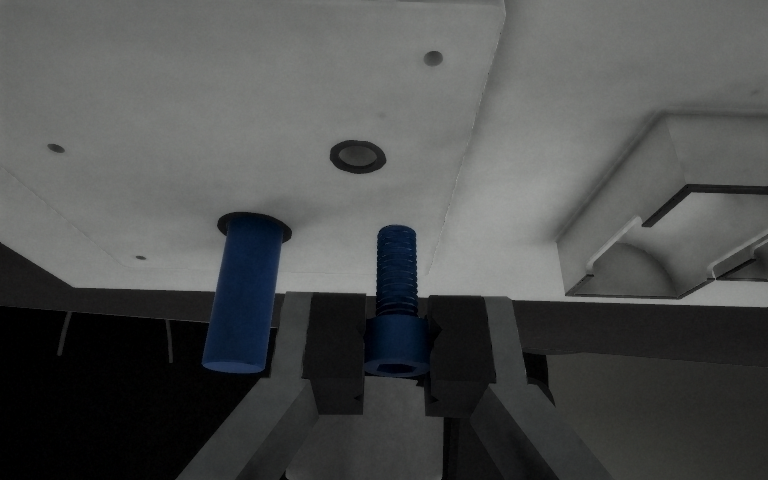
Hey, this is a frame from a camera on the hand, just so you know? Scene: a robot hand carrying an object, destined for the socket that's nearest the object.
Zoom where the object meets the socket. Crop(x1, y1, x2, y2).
crop(230, 70, 570, 410)
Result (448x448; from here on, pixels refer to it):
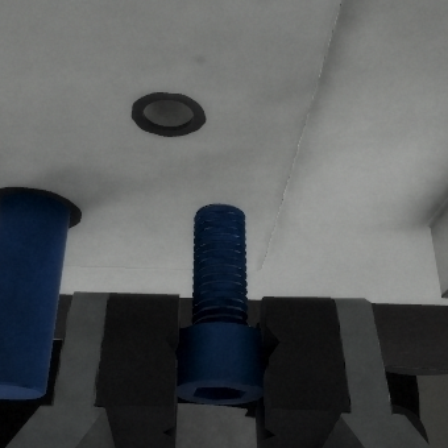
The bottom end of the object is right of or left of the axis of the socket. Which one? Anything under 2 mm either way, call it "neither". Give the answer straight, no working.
right
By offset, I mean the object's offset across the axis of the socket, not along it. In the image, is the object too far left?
No
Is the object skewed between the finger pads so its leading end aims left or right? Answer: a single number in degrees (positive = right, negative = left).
0
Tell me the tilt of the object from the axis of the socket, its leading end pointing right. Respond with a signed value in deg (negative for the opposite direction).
0
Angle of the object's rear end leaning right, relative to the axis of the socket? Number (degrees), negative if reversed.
0
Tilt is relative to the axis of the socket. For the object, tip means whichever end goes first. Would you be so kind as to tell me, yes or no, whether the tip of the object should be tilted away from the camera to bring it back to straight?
No
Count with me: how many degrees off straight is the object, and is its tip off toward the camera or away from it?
4 degrees, away from the camera.
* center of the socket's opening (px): (168, 115)
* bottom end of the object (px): (219, 215)
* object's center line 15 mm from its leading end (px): (219, 302)
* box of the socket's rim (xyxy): [142, 99, 193, 130]
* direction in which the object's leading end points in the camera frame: [0.02, -0.86, 0.51]
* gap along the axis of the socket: 19.2 mm
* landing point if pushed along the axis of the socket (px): (220, 117)
